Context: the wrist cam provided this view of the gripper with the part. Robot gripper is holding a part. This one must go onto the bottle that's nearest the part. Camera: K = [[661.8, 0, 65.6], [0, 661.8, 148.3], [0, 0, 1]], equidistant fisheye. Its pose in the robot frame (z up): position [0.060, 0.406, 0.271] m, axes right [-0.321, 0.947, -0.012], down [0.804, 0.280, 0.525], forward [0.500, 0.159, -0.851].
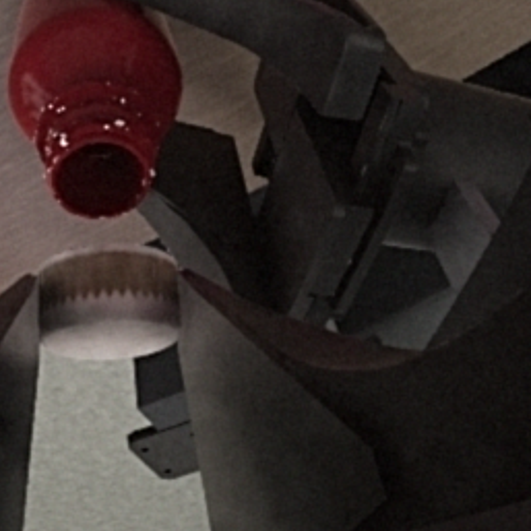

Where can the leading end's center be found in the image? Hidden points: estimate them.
[107, 273]
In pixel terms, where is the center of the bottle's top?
[100, 180]
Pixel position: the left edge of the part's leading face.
[35, 277]
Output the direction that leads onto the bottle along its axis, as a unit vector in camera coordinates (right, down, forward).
[0.01, -0.53, 0.85]
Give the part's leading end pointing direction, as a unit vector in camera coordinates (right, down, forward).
[-0.03, -0.83, 0.56]
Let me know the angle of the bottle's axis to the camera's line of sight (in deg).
35 degrees
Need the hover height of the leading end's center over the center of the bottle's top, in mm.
27.3 mm
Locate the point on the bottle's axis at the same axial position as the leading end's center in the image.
[105, 255]
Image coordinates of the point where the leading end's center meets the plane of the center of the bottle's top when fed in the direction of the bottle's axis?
[102, 198]
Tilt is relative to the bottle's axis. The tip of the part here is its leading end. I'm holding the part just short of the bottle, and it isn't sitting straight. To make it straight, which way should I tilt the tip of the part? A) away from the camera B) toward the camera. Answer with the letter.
A
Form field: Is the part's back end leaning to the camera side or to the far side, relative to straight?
The back end leans 24° to the far side.
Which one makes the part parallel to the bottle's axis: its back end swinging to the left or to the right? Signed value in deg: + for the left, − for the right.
0
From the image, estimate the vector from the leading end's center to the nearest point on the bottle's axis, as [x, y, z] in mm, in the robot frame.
[-4.7, -2.2, 0.0]
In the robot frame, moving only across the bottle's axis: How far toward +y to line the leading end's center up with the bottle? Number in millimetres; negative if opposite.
-2.2
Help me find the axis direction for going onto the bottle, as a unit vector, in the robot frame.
[0.00, 0.00, -1.00]
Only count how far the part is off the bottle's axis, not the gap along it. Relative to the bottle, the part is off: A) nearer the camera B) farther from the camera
B
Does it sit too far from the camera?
Yes.
